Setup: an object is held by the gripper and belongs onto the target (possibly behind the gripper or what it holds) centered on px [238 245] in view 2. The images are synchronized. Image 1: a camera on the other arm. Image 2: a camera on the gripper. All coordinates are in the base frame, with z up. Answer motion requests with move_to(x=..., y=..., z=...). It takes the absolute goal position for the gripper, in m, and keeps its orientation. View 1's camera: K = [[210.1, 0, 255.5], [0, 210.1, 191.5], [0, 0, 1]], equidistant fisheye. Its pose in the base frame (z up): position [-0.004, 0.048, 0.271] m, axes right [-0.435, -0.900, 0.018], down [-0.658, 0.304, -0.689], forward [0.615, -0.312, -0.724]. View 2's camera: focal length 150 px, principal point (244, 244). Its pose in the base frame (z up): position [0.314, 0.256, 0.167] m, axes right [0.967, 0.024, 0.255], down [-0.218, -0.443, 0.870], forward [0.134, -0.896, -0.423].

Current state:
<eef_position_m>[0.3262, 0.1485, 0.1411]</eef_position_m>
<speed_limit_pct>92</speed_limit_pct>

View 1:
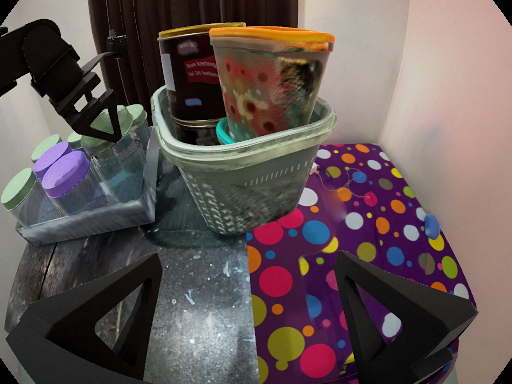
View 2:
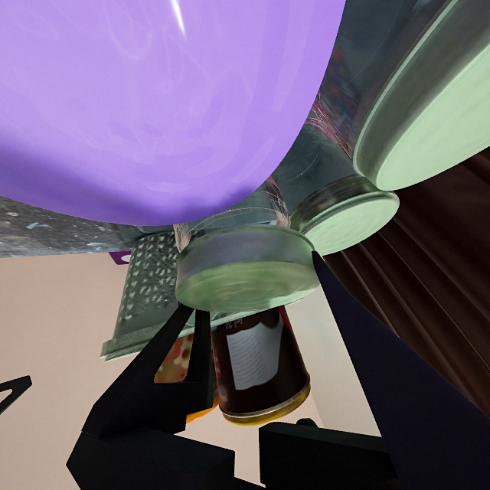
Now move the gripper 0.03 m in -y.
move_to(x=0.3262, y=0.1185, z=0.1411)
